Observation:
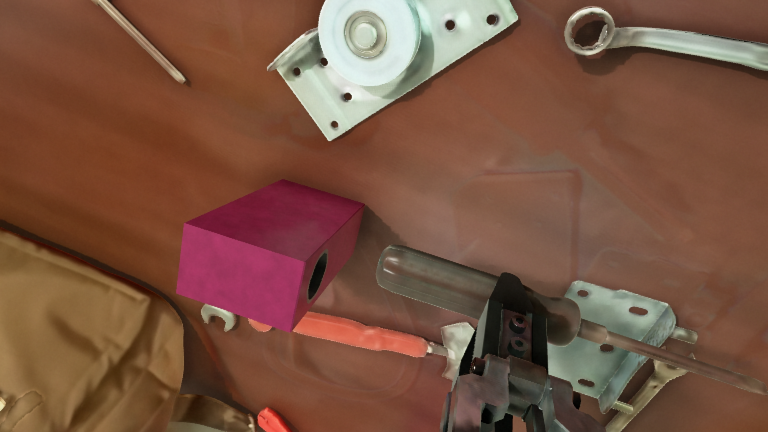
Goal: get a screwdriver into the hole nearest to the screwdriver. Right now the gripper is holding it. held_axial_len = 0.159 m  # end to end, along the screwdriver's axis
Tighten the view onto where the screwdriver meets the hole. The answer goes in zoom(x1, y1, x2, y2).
zoom(260, 132, 560, 432)
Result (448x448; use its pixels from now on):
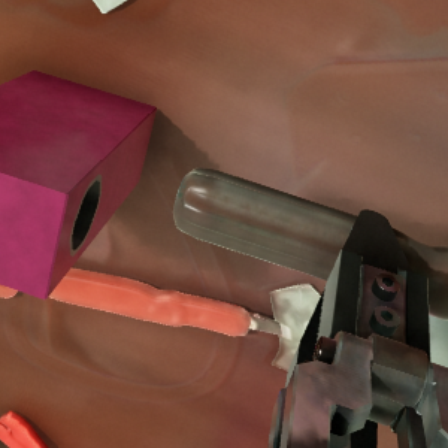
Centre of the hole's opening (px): (86, 214)
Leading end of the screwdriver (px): (178, 194)
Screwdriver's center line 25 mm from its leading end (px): (261, 221)
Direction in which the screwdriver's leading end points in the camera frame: [-0.95, -0.29, 0.14]
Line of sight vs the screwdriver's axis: 83.3 deg
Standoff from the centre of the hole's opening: 25.3 mm
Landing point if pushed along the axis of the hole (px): (97, 169)
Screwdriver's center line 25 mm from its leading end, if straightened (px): (261, 221)
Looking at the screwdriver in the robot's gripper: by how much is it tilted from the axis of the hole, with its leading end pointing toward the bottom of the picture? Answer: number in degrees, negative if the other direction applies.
-0.5
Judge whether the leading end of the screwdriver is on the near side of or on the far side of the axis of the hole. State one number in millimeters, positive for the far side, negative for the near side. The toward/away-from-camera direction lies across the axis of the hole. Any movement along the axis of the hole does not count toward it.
-5.6
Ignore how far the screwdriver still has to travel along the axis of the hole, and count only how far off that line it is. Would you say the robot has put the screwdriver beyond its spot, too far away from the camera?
No
